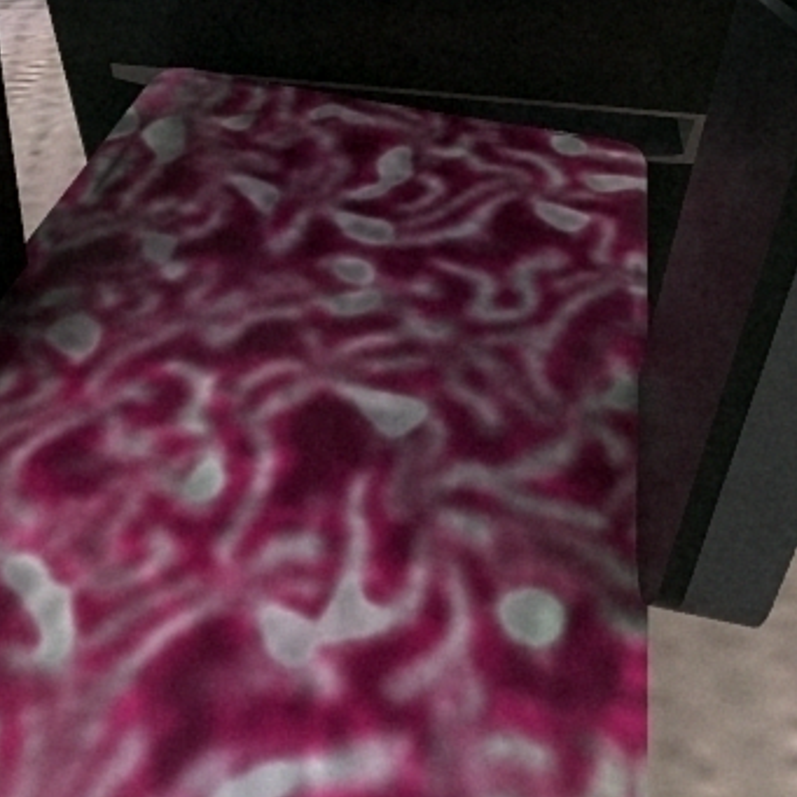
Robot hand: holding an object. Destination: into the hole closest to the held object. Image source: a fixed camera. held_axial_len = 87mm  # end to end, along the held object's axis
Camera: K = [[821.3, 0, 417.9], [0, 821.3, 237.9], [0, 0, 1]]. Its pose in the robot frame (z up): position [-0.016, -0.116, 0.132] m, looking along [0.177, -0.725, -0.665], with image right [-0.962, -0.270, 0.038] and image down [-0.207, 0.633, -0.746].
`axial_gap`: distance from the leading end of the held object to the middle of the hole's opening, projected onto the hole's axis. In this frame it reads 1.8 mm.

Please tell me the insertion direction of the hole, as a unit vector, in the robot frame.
[0.14, -0.99, 0.00]

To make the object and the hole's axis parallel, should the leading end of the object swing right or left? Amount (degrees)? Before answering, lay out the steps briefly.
Leading end at (398, 105)
50 mm back along its center line: (258, 479)
If it were straight, that would be at (298, 469)
The difference has a component of 38.6 px left
At about 13.43 px/mm, that's 38.6 / 13.43 = 2.9 mm
Its back end leans asin(2.9 / 50) = 3° that way, so its leading end points right
So: left, 3°

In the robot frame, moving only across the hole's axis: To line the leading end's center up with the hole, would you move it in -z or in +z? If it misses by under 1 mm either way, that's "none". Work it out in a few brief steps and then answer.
Move right ≈ 3.1 mm, along [-0.97, -0.14, -0.18]
Move away from the camera ≈ 2.0 mm, along [0.17, 0.03, -0.98]
z: 3.1 × -0.18 + 2.0 × -0.98 = -2.5 mm
So: -z

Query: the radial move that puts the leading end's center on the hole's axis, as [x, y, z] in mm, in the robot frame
[-2.6, -0.4, -2.5]

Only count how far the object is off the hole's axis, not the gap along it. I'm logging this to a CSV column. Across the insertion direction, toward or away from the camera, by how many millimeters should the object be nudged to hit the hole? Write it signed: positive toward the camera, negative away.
-2.0

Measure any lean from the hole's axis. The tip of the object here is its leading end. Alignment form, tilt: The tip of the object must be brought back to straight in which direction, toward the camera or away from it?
The tip must be brought back 3° away from the camera.

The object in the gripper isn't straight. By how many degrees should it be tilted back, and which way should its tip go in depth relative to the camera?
3°, tip away from the camera

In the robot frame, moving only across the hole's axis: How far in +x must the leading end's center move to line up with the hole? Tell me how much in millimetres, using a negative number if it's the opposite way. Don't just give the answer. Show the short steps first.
Move right ≈ 3.1 mm, along [-0.97, -0.14, -0.18]
Move away from the camera ≈ 2.0 mm, along [0.17, 0.03, -0.98]
x: 3.1 × -0.97 + 2.0 × 0.17 = -2.7 mm
So: -2.7

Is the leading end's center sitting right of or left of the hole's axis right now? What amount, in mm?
left, 3.1 mm
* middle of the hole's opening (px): (421, 117)
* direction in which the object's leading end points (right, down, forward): [0.20, -0.68, 0.70]
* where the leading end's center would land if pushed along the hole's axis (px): (400, 97)
